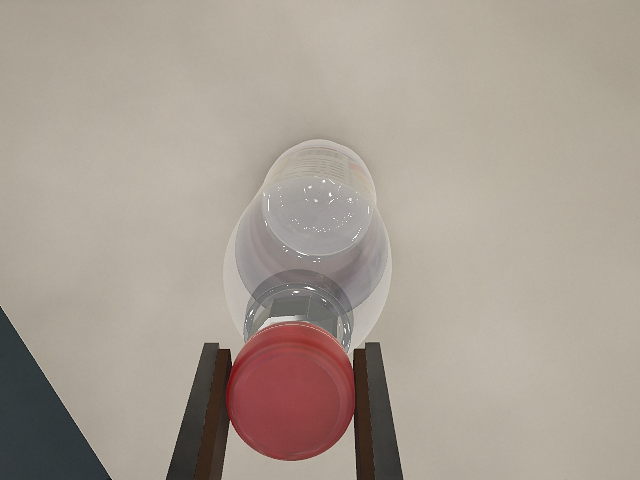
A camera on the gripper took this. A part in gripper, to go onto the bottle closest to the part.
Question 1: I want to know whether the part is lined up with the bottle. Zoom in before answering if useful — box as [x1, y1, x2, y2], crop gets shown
[200, 270, 390, 460]
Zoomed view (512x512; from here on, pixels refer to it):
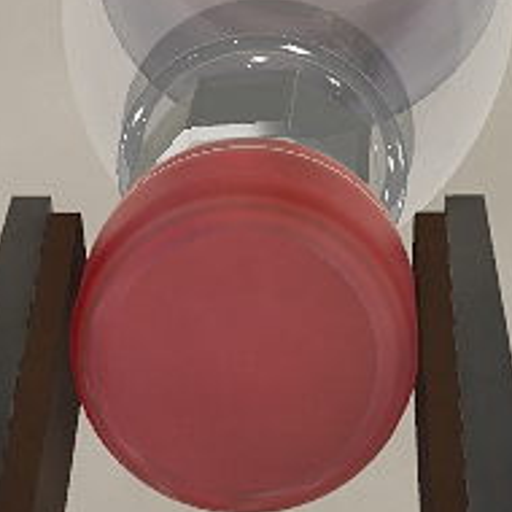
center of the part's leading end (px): [251, 290]
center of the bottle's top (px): [251, 239]
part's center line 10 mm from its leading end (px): [246, 328]
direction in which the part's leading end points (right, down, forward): [0.00, -0.14, 0.99]
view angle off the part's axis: 20°
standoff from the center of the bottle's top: 4.6 mm
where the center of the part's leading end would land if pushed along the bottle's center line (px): [254, 269]
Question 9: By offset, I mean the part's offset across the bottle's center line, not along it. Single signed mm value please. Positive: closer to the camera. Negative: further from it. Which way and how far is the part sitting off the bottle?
-3.3
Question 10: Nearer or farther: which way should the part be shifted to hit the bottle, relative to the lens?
Nearer
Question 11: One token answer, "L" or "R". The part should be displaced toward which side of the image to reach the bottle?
L
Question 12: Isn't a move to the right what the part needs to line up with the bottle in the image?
No
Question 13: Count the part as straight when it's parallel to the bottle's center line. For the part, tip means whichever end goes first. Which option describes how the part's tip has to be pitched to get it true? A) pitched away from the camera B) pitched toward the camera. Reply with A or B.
B
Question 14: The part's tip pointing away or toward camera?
away
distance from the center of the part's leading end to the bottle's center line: 3.4 mm
